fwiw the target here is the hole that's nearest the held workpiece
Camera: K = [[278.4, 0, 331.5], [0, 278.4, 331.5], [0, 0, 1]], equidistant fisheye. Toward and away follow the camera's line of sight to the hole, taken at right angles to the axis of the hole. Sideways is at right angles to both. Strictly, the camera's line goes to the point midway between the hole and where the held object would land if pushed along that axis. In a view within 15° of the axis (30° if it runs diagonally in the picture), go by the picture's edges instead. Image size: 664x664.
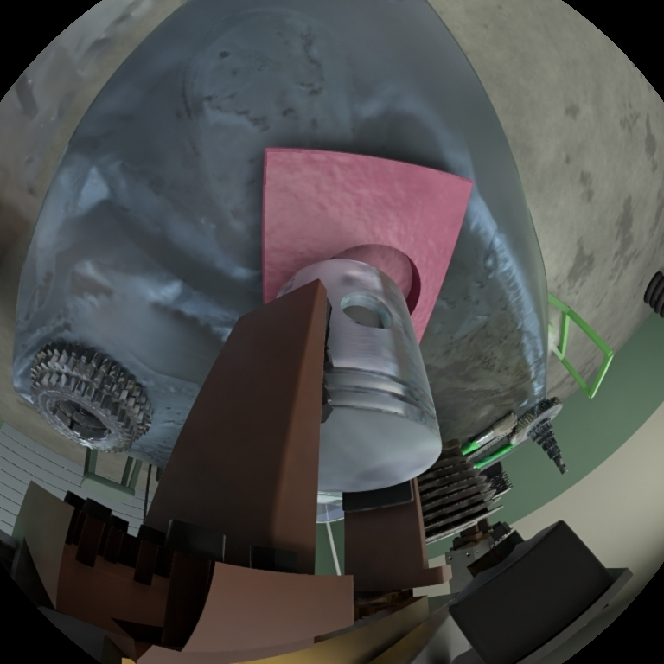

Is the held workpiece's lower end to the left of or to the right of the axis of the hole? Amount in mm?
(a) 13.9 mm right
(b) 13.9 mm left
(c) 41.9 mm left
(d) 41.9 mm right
b
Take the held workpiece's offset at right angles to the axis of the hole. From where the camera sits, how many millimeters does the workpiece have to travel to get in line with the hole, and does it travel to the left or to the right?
13.9 mm, to the right
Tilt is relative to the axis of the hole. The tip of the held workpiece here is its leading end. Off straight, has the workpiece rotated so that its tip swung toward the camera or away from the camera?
Away from the camera
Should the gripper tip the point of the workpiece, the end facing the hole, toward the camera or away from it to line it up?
Toward the camera
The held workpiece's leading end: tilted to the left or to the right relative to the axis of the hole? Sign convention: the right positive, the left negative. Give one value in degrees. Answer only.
12
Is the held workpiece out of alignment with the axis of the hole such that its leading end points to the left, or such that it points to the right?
Right
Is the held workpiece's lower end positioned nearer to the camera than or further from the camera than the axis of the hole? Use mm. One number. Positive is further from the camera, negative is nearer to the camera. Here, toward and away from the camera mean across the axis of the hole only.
-6.5
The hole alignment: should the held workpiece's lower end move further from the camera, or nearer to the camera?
Further
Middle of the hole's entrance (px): [365, 300]
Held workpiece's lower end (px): [340, 320]
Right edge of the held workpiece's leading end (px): [405, 301]
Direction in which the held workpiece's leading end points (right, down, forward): [0.04, -0.65, 0.76]
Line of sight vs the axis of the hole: 38°
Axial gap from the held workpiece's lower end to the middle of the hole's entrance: 13.9 mm
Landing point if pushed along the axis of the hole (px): [333, 302]
